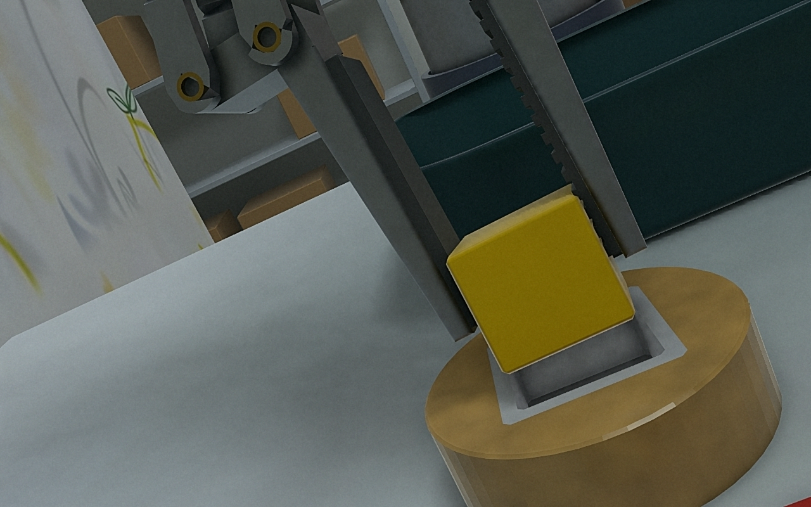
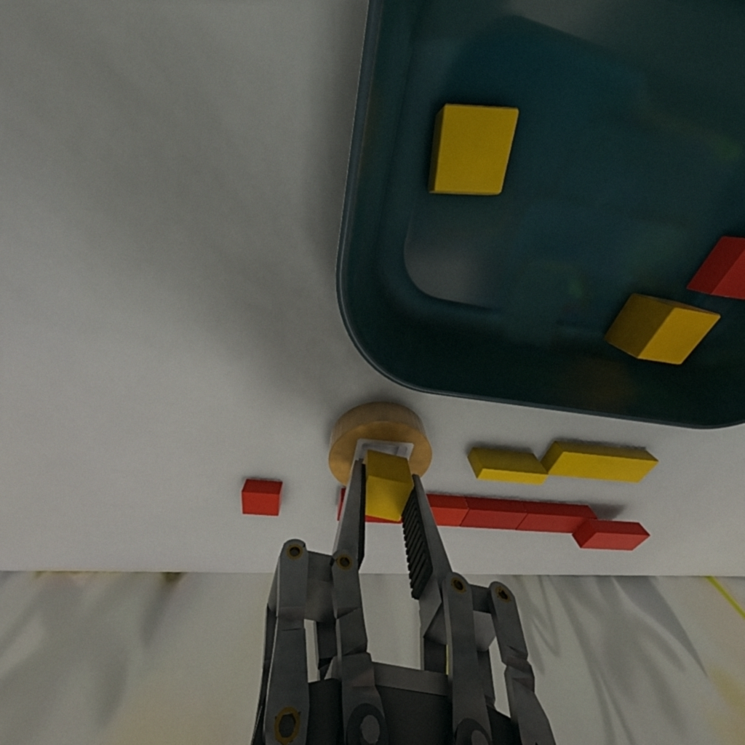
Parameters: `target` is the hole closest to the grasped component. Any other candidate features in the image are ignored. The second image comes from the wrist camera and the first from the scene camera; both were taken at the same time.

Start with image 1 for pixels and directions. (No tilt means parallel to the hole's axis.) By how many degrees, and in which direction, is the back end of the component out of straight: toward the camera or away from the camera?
11°, away from the camera

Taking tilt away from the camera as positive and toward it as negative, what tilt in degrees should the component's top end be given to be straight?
-11°

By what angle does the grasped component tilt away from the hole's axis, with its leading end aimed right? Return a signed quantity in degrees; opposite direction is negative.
+4

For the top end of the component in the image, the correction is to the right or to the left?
right

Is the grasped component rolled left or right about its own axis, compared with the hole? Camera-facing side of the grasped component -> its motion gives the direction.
left

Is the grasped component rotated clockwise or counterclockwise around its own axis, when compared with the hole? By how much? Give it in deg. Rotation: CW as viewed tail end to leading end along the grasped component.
clockwise, 6 deg

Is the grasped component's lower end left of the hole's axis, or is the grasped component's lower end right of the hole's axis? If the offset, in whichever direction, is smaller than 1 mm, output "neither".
neither

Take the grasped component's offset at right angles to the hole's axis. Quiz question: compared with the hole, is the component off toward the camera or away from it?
Toward it
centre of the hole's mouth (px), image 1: (576, 349)
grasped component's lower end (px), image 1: (569, 329)
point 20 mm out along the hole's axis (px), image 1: (541, 270)
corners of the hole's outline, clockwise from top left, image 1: (501, 346), (626, 295), (666, 352), (518, 411)
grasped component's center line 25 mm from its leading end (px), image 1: (516, 225)
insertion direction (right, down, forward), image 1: [0.42, 0.87, 0.27]
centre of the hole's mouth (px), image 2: (380, 461)
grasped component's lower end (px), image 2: (381, 470)
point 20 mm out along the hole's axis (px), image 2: (383, 486)
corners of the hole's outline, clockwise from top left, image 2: (362, 442), (408, 446), (397, 478), (355, 475)
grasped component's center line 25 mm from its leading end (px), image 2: (384, 497)
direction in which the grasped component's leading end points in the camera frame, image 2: [-0.03, -0.33, 0.94]
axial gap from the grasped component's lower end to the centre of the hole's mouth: 6.0 mm
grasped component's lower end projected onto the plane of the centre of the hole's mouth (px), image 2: (380, 463)
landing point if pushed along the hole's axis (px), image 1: (579, 352)
